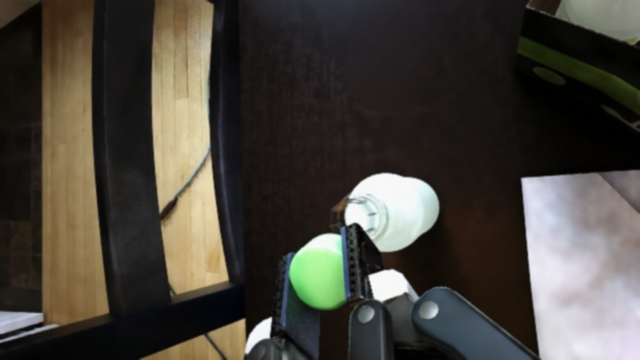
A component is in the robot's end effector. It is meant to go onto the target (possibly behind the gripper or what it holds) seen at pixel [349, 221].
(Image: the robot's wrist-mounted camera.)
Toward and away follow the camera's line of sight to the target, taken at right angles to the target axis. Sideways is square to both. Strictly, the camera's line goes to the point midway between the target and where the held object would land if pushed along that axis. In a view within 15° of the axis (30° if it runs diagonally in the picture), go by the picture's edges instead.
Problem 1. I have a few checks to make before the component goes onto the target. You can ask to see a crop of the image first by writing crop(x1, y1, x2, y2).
crop(220, 160, 420, 360)
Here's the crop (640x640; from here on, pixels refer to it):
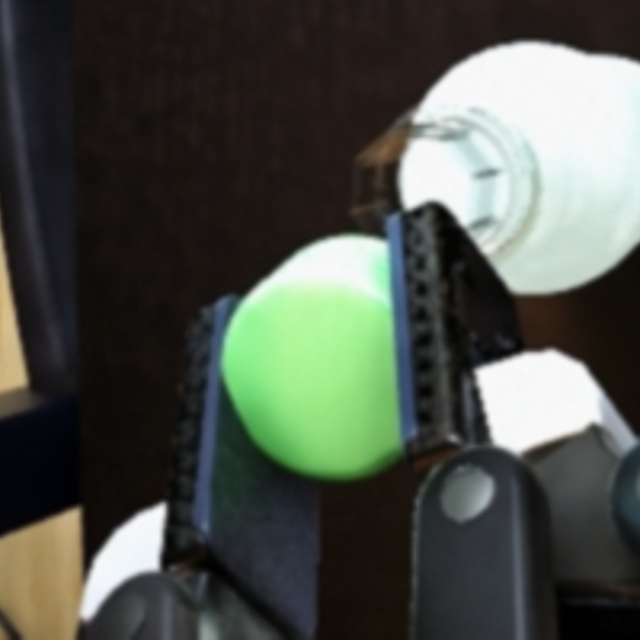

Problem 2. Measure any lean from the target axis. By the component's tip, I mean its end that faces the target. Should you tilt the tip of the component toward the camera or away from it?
toward

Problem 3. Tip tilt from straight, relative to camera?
4° away from the camera.

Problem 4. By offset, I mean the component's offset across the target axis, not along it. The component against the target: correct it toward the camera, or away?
toward the camera

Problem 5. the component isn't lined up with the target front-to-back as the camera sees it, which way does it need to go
forward, toward the camera

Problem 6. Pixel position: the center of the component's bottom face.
(360, 331)

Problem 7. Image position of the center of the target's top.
(413, 195)

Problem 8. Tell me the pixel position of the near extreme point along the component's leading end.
(451, 298)

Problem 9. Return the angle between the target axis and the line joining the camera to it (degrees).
19

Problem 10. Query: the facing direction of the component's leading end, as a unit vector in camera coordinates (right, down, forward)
[0.29, -0.09, 0.95]

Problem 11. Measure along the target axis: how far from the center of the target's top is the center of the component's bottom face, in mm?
19.5 mm

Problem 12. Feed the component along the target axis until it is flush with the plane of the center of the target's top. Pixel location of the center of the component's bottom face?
(410, 306)

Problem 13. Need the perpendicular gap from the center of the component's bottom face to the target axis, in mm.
15.8
